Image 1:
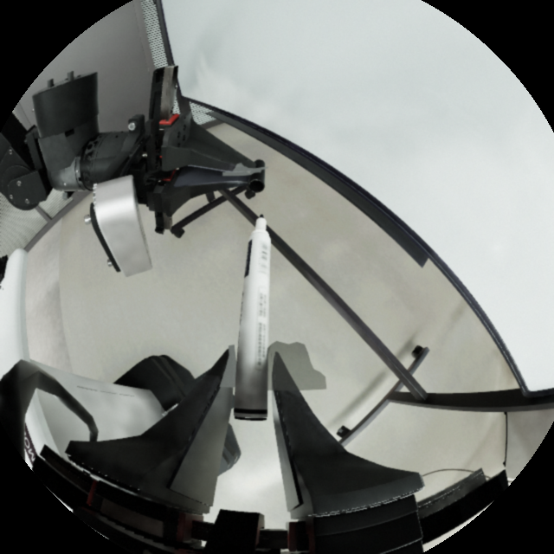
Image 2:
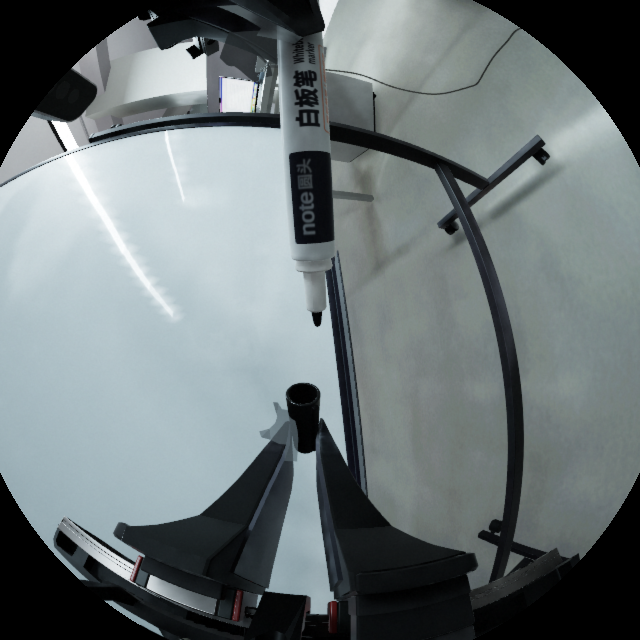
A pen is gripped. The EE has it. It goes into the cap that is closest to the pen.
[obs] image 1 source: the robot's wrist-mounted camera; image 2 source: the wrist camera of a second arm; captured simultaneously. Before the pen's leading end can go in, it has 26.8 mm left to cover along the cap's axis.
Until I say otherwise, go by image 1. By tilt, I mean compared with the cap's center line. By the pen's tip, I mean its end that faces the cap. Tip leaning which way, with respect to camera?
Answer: Away from the camera.

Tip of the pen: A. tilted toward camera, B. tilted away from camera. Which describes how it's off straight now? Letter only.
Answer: B

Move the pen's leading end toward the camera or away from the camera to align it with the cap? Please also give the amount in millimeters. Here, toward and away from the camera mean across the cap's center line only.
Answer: toward, 6.6 mm

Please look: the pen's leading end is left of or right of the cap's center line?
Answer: right

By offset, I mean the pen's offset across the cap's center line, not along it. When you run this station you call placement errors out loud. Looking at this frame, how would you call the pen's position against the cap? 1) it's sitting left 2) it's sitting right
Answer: 2
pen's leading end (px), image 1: (261, 214)
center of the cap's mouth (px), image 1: (256, 186)
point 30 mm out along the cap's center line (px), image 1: (253, 210)
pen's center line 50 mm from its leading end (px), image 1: (257, 267)
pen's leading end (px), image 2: (317, 326)
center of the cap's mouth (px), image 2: (302, 393)
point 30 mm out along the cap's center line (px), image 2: (301, 328)
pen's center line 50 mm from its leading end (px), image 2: (308, 186)
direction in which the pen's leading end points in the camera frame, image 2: [0.05, 0.89, 0.45]
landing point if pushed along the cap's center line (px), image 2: (316, 381)
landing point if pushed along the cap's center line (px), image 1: (263, 193)
